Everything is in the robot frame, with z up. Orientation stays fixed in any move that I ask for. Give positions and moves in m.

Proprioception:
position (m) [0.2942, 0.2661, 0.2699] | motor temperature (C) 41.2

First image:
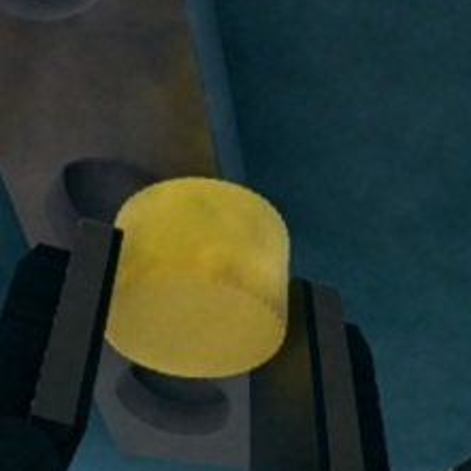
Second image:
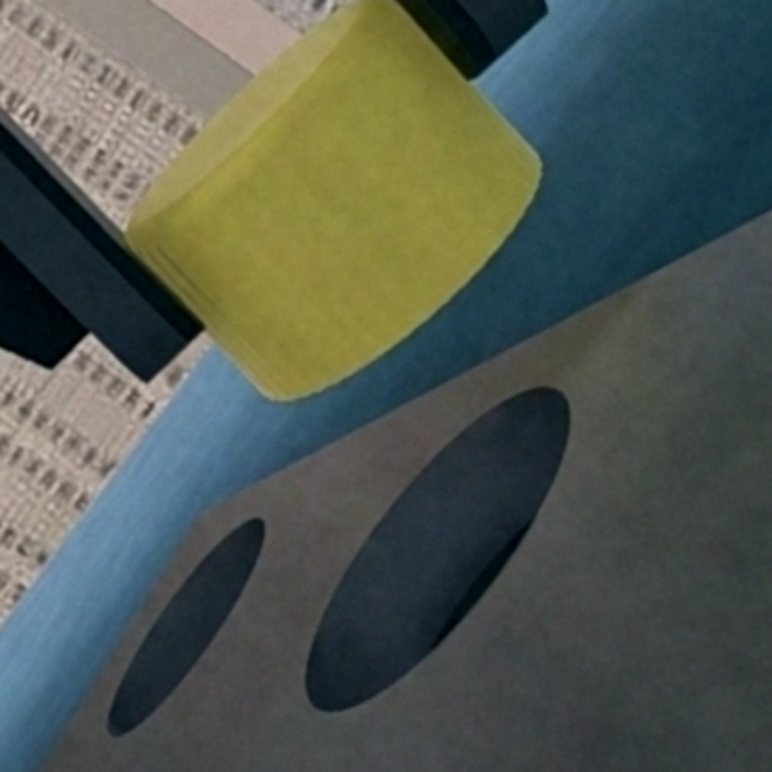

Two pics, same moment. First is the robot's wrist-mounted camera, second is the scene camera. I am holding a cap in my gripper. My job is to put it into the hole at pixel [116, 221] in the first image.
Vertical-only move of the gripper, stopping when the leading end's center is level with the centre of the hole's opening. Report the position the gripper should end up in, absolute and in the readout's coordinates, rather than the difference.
[0.2942, 0.2661, 0.2578]

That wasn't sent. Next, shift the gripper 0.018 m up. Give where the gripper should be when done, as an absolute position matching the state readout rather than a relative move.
[0.2942, 0.2661, 0.2879]
